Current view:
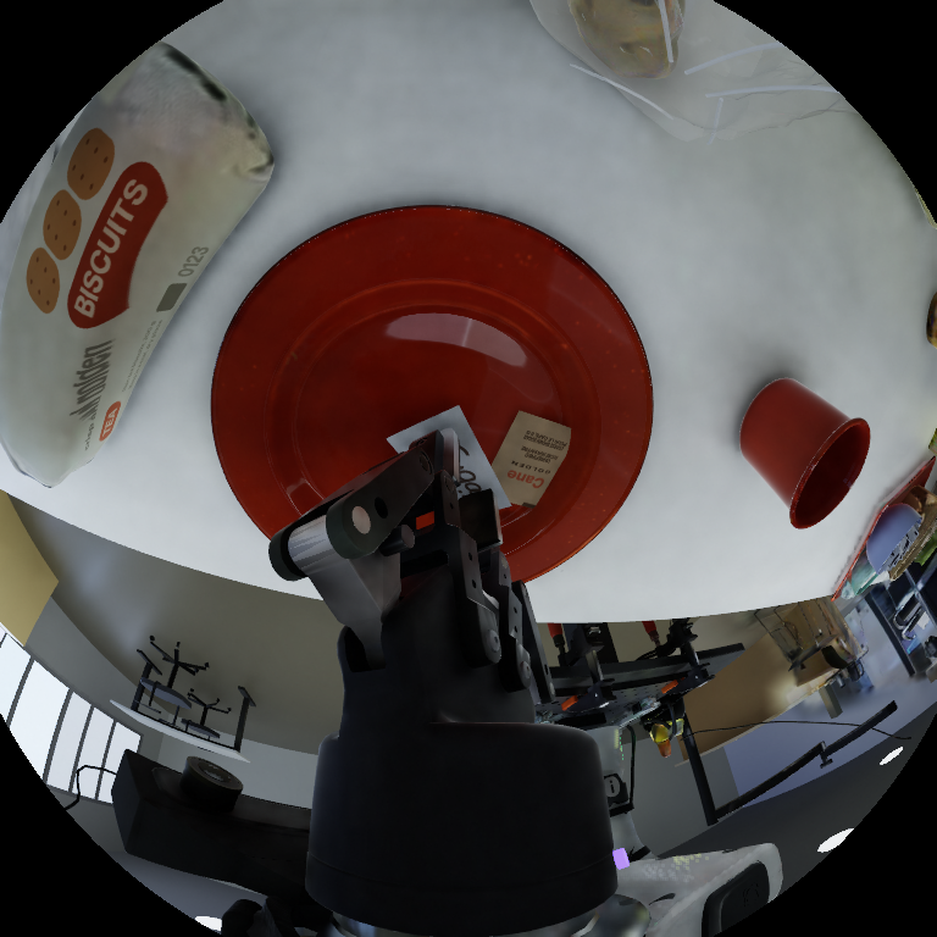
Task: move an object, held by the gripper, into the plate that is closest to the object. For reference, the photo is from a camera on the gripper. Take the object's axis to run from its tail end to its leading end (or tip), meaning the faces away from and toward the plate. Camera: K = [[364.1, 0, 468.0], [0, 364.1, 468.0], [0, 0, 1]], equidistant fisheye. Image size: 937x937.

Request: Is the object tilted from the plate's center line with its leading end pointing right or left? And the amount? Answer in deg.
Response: Right, 13°
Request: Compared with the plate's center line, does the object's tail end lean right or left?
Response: Left
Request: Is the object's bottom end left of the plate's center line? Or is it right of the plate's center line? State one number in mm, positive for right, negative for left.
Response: 12.3
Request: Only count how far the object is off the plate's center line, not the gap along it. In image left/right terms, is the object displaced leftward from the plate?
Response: No
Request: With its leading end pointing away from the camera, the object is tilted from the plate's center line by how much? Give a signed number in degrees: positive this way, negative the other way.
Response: -5
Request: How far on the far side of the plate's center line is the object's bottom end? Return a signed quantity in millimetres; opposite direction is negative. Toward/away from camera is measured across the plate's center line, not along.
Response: -0.4
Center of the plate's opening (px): [430, 455]
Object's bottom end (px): [454, 469]
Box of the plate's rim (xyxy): [221, 211, 643, 589]
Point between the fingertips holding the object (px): [459, 469]
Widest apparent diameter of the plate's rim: 422 px
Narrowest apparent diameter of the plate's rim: 375 px
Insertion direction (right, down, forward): [-0.07, -0.58, 0.81]
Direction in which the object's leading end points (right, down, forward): [0.16, -0.64, 0.75]
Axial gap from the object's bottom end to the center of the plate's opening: 13.5 mm
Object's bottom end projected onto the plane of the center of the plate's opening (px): [453, 454]
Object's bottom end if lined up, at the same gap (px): [430, 470]
